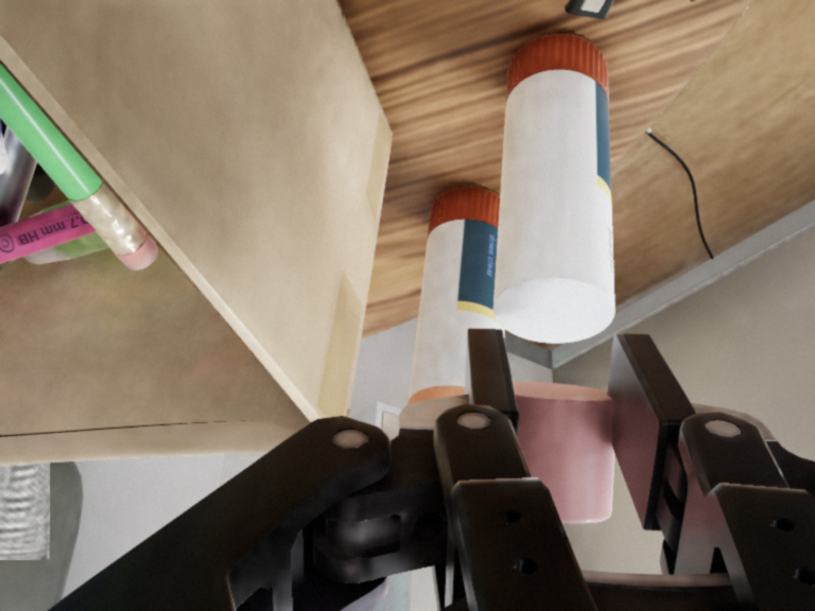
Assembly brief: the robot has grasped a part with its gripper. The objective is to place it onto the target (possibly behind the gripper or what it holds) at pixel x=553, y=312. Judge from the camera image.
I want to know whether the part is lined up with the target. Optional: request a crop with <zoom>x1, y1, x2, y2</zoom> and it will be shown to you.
<zoom>340, 170, 720, 550</zoom>
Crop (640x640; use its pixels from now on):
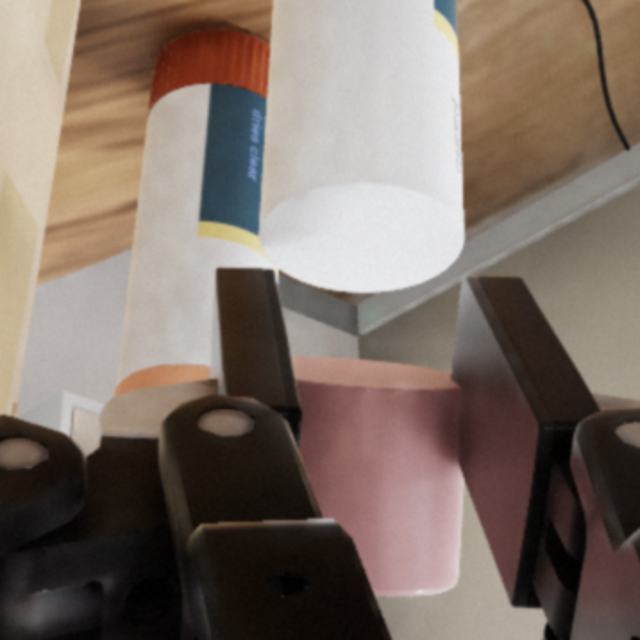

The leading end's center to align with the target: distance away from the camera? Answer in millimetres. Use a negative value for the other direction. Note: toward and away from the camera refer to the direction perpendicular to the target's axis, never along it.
+3

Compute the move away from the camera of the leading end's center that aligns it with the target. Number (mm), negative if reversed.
+3

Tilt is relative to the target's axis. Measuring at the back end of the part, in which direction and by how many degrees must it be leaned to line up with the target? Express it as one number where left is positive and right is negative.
-3°

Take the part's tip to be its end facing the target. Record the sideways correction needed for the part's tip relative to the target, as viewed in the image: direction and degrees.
Left, 3°

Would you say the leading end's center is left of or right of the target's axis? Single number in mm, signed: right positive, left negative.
0

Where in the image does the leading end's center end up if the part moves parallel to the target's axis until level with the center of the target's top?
(358, 229)

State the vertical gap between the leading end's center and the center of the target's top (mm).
21 mm

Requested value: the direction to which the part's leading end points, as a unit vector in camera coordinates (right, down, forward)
[0.06, -1.00, -0.04]

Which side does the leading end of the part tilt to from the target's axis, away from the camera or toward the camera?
toward

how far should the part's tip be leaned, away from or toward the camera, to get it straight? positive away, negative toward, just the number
+35°

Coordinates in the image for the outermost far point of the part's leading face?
(359, 358)

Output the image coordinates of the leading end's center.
(355, 371)

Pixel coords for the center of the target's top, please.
(359, 241)

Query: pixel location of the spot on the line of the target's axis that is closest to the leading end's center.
(357, 382)

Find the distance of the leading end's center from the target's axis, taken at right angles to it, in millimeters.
3 mm
